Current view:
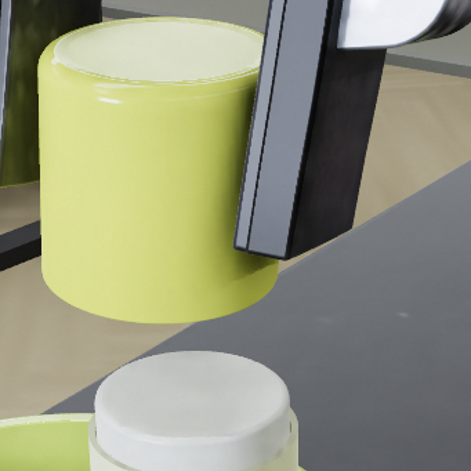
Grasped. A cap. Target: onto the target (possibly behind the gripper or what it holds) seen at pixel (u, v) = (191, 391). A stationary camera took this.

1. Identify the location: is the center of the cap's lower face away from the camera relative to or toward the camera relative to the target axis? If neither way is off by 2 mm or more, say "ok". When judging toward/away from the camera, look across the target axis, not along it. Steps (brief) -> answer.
Leading end at [159, 268], target at [191, 391]
Gap along the axis ≈ 13.0 mm
Pushed straight on, it lands at [162, 356]
Its miss has a component of 35.2 px away from the camera
Scale that way ≈ 3.51 px/mm
Offset = 35.2 / 3.51 = 10.0 mm
=> away

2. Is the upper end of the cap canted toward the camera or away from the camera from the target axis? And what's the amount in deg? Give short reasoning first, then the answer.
Leading end at [159, 268]
20 mm back along its center line: [161, 123]
If it were straight, that would be at [153, 120]
The difference has a component of 2.9 px toward the camera
At about 2.36 px/mm, that's 2.9 / 2.36 = 1.2 mm
Its upper end leans asin(1.2 / 20) = 3° that way, so its leading end points away from the camera
=> toward, 3 degrees

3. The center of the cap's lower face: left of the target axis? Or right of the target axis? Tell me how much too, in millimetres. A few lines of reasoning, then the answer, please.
Leading end at [159, 268], target at [191, 391]
Gap along the axis ≈ 13.0 mm
Pushed straight on, it lands at [162, 356]
Its miss has a component of 27.5 px left
Scale that way ≈ 7.65 px/mm
Offset = 27.5 / 7.65 = 3.6 mm
=> left, 3.6 mm

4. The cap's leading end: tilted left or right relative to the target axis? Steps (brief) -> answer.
Leading end at [159, 268]
20 mm back along its center line: [161, 123]
If it were straight, that would be at [153, 120]
The difference has a component of 8.2 px right
At about 8.08 px/mm, that's 8.2 / 8.08 = 1.0 mm
Its upper end leans asin(1.0 / 20) = 3° that way, so its leading end points left
=> left

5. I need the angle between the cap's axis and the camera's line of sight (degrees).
64 degrees

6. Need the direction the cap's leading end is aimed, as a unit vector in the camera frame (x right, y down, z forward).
[0.03, 0.88, 0.47]

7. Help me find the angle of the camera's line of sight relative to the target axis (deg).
62 degrees
